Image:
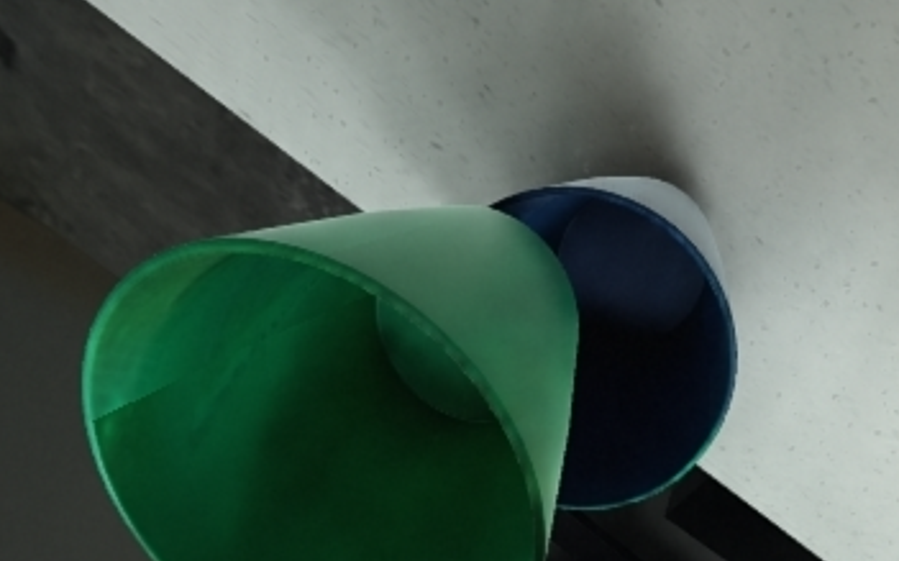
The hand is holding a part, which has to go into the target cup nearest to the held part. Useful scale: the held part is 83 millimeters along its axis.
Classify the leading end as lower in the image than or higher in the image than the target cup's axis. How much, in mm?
9.1 mm higher

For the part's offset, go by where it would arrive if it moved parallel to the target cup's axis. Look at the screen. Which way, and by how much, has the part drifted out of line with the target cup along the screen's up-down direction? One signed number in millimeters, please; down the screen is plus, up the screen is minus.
-9.1 mm
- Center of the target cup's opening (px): (563, 370)
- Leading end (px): (472, 322)
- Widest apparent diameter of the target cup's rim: 322 px
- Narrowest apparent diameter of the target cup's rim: 300 px
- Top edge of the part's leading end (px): (472, 203)
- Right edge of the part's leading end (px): (579, 336)
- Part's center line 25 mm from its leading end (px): (434, 364)
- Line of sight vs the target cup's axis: 27 degrees
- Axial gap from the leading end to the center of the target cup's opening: 1.9 mm
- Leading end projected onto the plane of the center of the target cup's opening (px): (475, 320)
